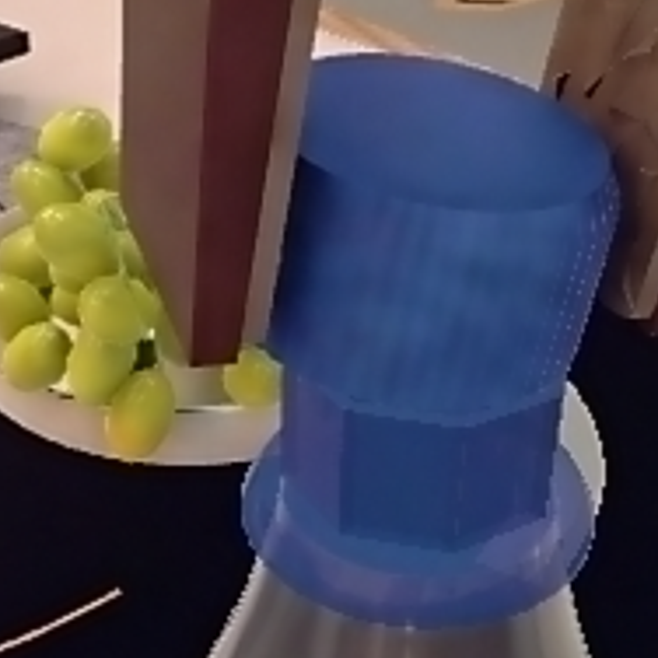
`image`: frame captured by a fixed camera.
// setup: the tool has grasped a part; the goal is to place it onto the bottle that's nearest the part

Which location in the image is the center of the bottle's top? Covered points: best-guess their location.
(430, 345)

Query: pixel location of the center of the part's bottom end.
(400, 300)

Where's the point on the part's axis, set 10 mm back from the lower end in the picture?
(422, 194)

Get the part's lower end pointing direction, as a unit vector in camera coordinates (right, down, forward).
[-0.17, 0.80, 0.58]

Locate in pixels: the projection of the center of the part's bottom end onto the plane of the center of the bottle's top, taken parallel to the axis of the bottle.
(398, 338)

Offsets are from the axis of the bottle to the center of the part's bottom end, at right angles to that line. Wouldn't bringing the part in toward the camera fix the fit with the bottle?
Yes

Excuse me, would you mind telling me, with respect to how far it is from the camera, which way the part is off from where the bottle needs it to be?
Too far from the camera

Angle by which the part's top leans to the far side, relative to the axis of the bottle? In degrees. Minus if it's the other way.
-3

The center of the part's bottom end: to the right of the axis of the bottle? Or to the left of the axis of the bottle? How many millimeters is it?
2.8 mm left

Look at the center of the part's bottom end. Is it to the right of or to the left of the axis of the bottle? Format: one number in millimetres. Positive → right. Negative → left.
-2.8

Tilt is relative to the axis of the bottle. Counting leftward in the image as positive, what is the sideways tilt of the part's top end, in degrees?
-7°

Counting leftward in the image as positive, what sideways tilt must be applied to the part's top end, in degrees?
7°
